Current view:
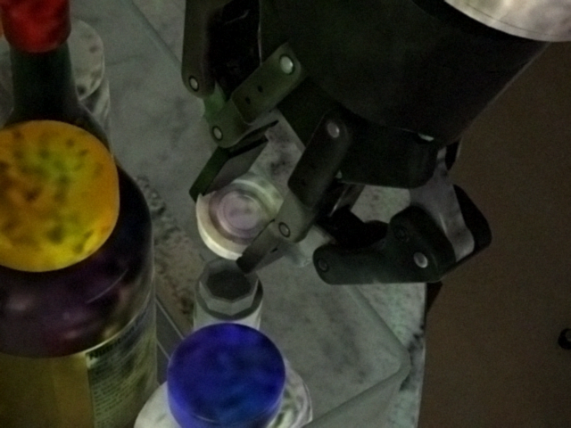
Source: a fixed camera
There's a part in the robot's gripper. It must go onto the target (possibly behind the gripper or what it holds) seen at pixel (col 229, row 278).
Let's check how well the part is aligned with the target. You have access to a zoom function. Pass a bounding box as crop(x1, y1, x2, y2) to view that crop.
crop(150, 150, 310, 310)
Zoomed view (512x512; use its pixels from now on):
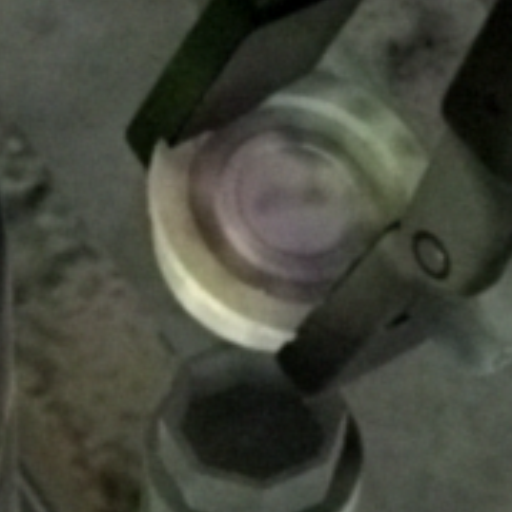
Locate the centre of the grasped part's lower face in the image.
[268, 242]
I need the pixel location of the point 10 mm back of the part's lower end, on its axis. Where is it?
[291, 208]
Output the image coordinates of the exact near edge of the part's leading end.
[255, 351]
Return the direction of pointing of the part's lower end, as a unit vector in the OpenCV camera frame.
[-0.31, 0.41, 0.86]
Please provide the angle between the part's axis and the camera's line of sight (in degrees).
29
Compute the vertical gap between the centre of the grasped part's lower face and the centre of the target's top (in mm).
35.6
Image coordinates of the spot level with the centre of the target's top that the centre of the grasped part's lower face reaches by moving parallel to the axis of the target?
[256, 403]
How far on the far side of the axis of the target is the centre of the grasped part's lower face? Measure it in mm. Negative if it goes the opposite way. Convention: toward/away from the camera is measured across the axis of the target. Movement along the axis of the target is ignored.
1.0
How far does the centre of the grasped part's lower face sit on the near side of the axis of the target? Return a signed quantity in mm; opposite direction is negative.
-1.0
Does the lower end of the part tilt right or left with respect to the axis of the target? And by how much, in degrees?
14° left
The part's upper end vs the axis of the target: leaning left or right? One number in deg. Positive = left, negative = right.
-14
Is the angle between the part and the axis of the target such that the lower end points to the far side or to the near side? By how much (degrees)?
10° to the far side
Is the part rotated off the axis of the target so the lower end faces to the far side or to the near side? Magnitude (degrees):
10° to the far side
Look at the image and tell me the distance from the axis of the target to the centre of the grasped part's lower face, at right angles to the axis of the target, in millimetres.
1.1
